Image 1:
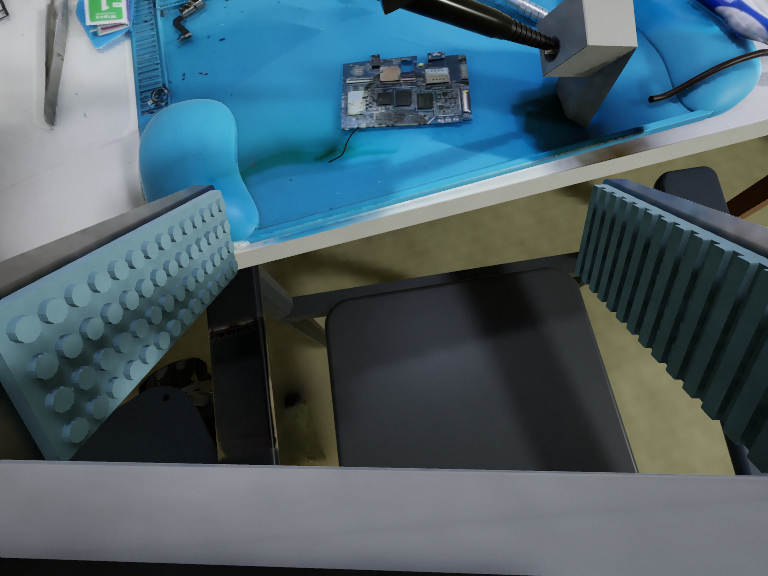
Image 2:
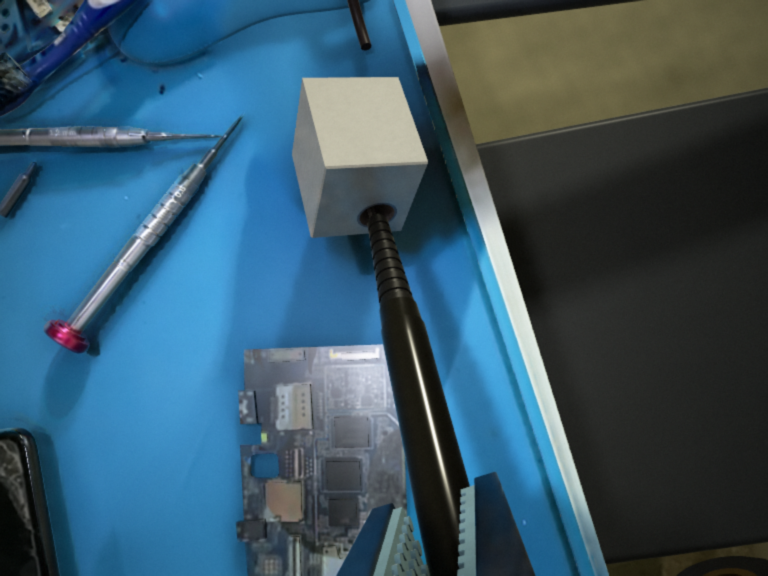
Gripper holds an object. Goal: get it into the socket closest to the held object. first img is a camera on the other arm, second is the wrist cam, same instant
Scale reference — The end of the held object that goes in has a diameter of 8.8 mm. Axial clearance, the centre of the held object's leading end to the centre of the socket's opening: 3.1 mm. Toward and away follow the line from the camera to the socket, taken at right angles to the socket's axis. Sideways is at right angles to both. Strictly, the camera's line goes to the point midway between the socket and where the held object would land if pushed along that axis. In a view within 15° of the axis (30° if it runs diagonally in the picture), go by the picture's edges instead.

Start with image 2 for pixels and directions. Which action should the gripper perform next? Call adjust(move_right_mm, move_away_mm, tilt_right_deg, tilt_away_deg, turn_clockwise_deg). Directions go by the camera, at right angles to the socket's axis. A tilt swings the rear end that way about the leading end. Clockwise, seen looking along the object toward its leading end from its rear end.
adjust(0.4, 2.6, 2, 12, 0)
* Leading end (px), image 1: (550, 44)
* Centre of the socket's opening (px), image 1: (552, 49)
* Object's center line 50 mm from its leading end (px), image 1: (484, 20)
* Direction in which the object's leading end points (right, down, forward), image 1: [0.87, -0.06, 0.50]
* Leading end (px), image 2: (376, 219)
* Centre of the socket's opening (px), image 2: (377, 215)
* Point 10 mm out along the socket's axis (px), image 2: (384, 241)
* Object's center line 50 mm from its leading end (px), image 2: (408, 350)
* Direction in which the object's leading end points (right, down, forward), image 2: [-0.17, -0.75, 0.64]
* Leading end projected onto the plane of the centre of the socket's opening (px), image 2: (374, 211)
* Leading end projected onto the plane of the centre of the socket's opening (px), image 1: (554, 45)
